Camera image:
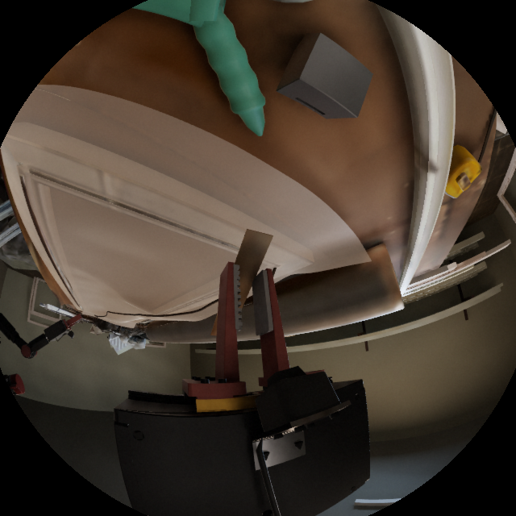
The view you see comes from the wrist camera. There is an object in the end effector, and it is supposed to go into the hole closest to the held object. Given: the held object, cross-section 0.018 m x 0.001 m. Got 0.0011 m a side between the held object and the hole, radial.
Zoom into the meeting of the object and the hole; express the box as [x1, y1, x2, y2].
[110, 0, 430, 320]
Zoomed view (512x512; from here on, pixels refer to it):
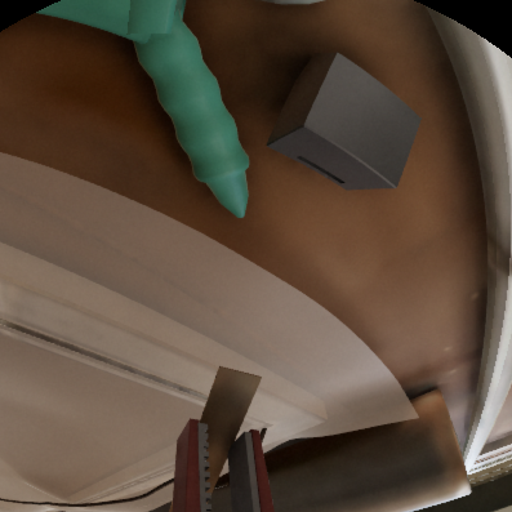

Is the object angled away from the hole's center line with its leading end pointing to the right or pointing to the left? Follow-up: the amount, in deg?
0°

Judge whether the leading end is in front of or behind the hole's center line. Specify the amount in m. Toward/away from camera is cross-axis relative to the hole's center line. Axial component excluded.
0.0005 m behind
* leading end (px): (241, 371)
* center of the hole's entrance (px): (321, 169)
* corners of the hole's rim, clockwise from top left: (296, 157), (300, 155), (345, 182), (340, 183)
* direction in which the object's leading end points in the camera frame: [0.35, -0.83, -0.43]
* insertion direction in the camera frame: [0.34, -0.83, -0.44]

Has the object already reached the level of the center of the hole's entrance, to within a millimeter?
no
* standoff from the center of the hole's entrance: 0.0836 m
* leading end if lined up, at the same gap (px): (240, 372)
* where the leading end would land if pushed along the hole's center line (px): (322, 170)
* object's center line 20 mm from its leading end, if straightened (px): (224, 414)
